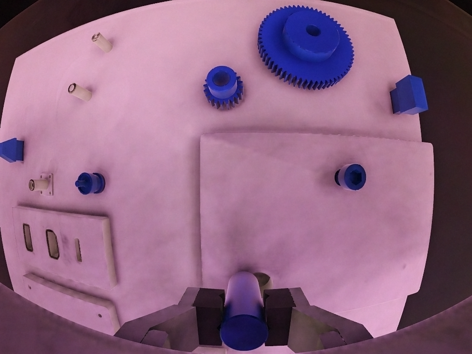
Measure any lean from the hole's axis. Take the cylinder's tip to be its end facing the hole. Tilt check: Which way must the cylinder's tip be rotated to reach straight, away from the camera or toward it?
The tip must be rotated 7° toward the camera.
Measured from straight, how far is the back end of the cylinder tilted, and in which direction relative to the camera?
7°, toward the camera
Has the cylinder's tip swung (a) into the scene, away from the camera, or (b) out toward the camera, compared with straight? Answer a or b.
a
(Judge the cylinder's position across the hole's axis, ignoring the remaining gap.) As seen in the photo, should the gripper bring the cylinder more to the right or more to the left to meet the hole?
It should bring it more to the right.
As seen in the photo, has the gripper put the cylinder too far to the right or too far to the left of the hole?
It has put it too far to the left.
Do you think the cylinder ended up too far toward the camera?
Yes
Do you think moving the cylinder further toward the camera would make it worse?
Yes
